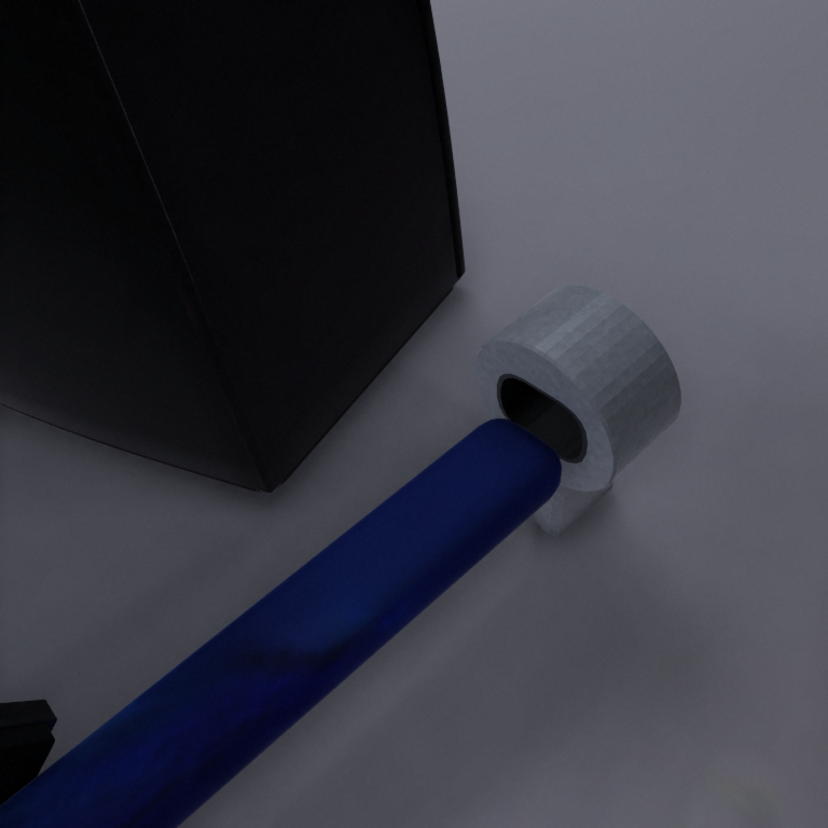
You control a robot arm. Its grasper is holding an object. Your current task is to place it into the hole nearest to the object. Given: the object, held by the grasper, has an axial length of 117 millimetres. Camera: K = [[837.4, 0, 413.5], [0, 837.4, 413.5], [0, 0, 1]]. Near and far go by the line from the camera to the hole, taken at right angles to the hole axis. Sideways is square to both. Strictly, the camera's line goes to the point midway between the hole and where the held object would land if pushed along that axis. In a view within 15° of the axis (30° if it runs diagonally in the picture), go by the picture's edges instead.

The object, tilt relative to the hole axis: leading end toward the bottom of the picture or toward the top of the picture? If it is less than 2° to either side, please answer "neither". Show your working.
Leading end at (535, 444)
50 mm back along its center line: (324, 621)
If it were straight, that would be at (326, 625)
The difference has a component of 4.7 px toward the top of the picture
At about 6.23 px/mm, that's 4.7 / 6.23 = 0.8 mm
Its rear end leans asin(0.8 / 50) = 1° that way, so its leading end points toward the bottom of the picture
=> neither
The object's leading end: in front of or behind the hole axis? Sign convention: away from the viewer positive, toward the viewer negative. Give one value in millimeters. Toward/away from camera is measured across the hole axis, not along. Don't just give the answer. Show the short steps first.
Leading end at (535, 444), hole at (540, 418)
Gap along the axis ≈ 1.3 mm
Pushed straight in, it lands at (540, 440)
Its miss has a component of 14.4 px away from the viewer
Scale that way ≈ 2.57 px/mm
Offset = 14.4 / 2.57 = 5.6 mm
=> 5.6
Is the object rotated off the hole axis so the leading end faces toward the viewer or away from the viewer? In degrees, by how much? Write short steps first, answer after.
Leading end at (535, 444)
50 mm back along its center line: (324, 621)
If it were straight, that would be at (326, 625)
The difference has a component of 0.7 px toward the viewer
At about 0.92 px/mm, that's 0.7 / 0.92 = 0.8 mm
Its rear end leans asin(0.8 / 50) = 1° that way, so its leading end points away from the viewer
=> 1° away
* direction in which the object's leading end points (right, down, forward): [0.74, -0.56, 0.38]
